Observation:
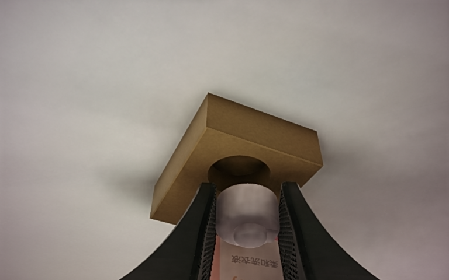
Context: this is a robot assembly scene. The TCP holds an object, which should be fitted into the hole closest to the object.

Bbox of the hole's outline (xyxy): [207, 155, 271, 194]

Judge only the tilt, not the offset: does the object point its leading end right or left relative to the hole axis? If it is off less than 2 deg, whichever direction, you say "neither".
neither

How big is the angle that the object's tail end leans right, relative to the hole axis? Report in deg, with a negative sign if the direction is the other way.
0
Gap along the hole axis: 10 mm
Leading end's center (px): [246, 200]
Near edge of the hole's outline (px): [238, 155]
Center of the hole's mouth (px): [239, 176]
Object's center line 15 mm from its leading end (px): [247, 232]

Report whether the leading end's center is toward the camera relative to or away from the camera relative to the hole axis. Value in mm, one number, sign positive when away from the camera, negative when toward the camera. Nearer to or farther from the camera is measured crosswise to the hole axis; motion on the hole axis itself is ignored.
+4

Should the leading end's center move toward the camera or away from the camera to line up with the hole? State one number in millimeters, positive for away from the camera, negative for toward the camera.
-4
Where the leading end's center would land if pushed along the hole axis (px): [246, 182]
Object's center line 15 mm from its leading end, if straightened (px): [247, 232]
